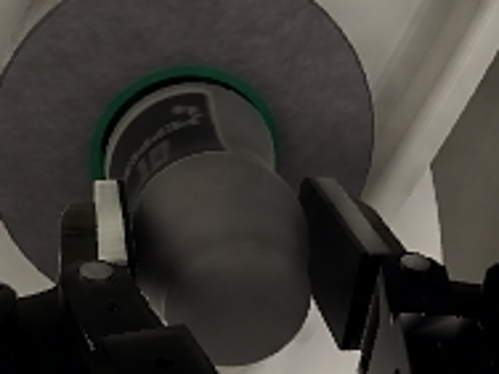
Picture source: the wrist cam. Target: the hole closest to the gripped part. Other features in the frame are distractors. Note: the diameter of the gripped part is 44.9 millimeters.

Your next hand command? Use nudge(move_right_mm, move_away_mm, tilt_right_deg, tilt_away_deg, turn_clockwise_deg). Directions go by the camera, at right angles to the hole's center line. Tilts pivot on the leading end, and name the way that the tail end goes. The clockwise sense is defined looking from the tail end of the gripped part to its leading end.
nudge(-0.6, -0.6, -1, 1, 0)
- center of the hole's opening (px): [185, 157]
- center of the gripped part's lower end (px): [190, 163]
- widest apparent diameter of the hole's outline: 172 px
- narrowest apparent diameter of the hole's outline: 155 px
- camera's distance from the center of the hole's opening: 20.5 cm
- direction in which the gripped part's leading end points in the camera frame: [0.00, -0.34, 0.94]
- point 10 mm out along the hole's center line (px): [191, 174]
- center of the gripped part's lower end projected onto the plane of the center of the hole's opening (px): [188, 159]
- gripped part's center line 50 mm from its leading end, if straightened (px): [222, 265]
